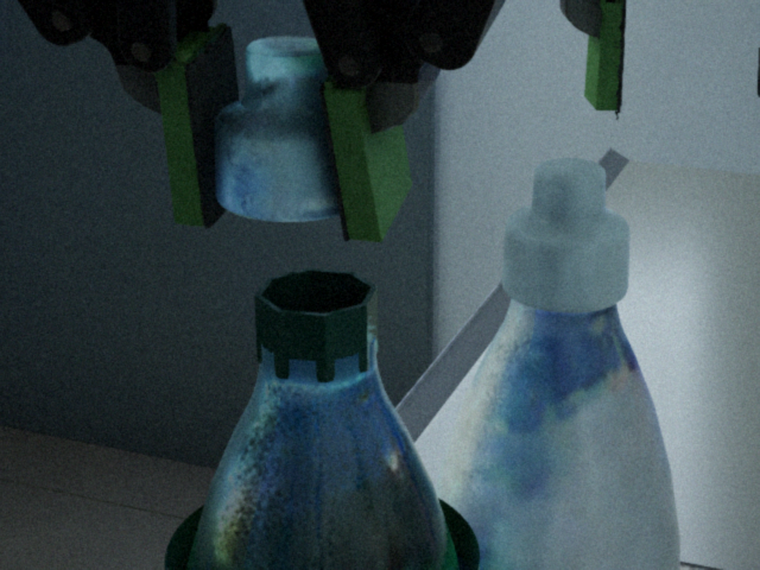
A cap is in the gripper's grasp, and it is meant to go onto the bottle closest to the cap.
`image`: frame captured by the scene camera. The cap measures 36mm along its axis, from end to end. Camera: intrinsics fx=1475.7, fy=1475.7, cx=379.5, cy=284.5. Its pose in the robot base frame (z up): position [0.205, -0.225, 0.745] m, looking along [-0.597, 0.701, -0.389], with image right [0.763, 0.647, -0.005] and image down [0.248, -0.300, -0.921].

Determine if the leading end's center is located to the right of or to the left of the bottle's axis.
Left
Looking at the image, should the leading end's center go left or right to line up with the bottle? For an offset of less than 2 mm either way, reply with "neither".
Right
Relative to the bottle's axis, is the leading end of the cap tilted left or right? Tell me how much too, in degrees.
0°
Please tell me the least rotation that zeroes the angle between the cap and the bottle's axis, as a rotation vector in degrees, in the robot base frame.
[1, 1, 0]
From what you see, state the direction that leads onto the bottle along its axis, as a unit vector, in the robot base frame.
[0.00, 0.00, -1.00]
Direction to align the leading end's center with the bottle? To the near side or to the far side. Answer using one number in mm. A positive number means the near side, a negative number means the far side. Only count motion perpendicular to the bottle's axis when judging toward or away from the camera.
-5.6
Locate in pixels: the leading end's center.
[292, 199]
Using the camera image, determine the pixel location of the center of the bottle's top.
[316, 291]
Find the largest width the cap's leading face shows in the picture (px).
152
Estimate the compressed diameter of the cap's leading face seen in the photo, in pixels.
48
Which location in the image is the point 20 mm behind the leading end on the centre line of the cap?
[290, 113]
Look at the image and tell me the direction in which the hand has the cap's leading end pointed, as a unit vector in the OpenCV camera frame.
[0.00, 0.93, 0.37]
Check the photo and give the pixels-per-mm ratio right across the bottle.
4.2
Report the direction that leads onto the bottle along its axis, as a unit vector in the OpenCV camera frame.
[0.00, 0.92, 0.39]
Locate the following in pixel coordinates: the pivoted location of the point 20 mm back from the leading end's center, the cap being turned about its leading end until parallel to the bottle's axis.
[290, 114]
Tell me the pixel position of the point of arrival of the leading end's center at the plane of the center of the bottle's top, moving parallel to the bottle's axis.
[295, 301]
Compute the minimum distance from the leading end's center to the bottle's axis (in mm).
7.5
